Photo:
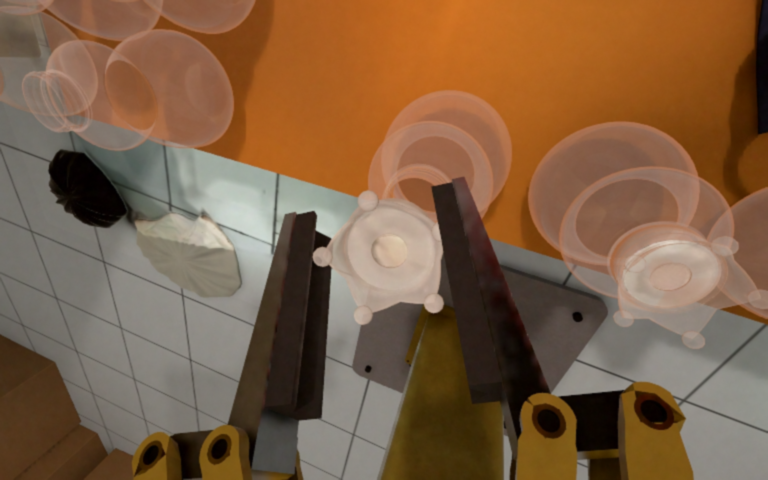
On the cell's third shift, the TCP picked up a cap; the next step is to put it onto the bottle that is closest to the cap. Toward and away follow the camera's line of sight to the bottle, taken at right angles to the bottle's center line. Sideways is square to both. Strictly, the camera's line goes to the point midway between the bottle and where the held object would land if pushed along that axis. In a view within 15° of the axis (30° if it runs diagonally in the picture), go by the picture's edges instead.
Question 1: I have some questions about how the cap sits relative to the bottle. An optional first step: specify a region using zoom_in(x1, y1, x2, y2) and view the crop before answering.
zoom_in(320, 130, 490, 300)
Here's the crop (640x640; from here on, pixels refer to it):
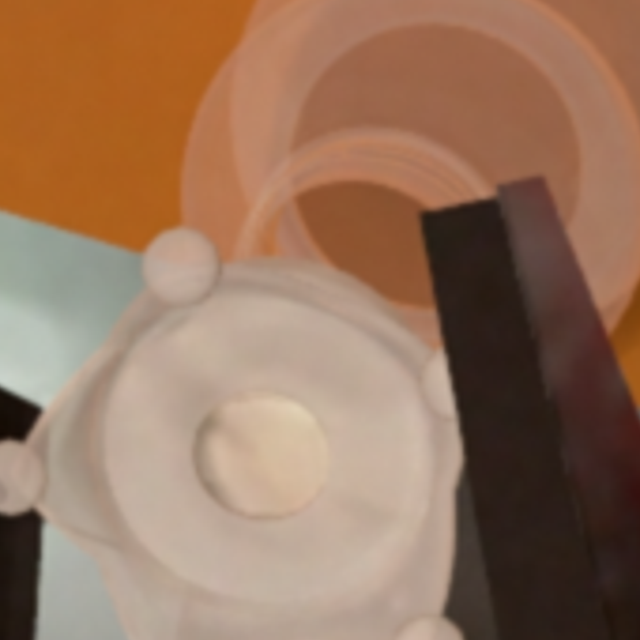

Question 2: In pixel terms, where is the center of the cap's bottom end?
[275, 416]

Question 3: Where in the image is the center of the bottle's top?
[355, 297]

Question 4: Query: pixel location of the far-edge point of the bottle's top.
[294, 395]

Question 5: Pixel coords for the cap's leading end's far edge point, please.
[200, 543]

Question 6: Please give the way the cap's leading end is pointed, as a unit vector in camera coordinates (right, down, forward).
[0.13, -0.29, 0.95]

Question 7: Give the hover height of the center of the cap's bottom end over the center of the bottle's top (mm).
31 mm

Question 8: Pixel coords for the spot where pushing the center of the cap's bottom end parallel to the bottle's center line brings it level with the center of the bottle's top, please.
[335, 320]

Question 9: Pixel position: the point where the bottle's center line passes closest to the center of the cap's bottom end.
[298, 391]

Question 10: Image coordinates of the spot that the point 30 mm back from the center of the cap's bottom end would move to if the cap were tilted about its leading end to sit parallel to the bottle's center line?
[192, 549]

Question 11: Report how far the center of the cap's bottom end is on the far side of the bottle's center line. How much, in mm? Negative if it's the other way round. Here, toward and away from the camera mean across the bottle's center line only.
5

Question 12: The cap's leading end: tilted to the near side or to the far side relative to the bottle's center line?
Far side

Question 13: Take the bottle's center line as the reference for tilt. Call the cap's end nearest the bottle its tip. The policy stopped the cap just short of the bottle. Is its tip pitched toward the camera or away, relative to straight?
Its tip is pitched away from the camera.

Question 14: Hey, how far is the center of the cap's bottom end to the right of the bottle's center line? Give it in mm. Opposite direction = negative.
-1

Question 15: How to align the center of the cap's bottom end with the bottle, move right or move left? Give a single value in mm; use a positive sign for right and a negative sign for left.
1

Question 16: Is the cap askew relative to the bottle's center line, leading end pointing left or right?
Left

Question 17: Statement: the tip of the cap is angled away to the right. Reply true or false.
false
